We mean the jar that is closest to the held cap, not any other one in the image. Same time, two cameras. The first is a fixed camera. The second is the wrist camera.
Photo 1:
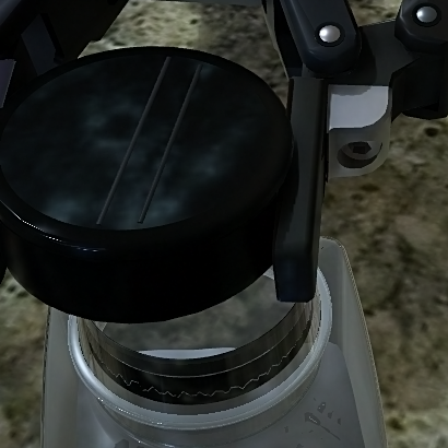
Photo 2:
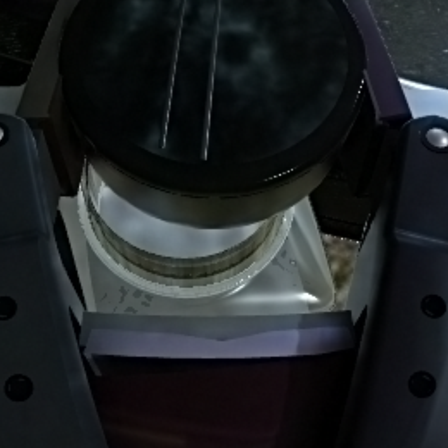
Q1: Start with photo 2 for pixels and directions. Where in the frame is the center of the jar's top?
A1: (184, 162)

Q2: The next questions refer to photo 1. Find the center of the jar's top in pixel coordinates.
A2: (194, 266)

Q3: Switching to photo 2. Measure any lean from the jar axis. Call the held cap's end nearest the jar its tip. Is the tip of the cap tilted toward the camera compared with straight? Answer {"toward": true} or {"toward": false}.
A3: {"toward": false}

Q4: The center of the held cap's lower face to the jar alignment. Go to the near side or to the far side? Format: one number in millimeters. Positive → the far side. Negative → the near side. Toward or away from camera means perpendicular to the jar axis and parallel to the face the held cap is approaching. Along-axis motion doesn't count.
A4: -3.9

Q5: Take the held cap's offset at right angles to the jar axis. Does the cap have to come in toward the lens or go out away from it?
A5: in

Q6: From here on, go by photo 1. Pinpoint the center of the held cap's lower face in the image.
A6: (150, 212)

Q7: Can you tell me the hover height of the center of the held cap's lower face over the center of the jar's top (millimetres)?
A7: 20.0

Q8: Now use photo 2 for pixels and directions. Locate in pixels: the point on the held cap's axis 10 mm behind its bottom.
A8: (212, 71)

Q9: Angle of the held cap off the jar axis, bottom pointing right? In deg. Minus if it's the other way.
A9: 0

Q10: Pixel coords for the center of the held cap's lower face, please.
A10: (211, 99)

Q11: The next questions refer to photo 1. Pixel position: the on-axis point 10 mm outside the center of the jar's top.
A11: (189, 233)

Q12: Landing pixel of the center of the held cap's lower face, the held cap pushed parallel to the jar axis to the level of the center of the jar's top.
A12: (162, 280)

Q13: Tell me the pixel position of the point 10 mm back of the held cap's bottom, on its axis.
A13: (143, 174)

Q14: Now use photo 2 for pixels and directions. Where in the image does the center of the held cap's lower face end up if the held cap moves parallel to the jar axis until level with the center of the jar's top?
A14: (209, 147)

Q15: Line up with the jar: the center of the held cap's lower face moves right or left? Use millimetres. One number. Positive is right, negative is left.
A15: -5.7

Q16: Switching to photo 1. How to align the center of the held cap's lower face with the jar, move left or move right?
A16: Right

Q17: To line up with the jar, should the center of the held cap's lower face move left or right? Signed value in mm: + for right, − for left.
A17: 6.6
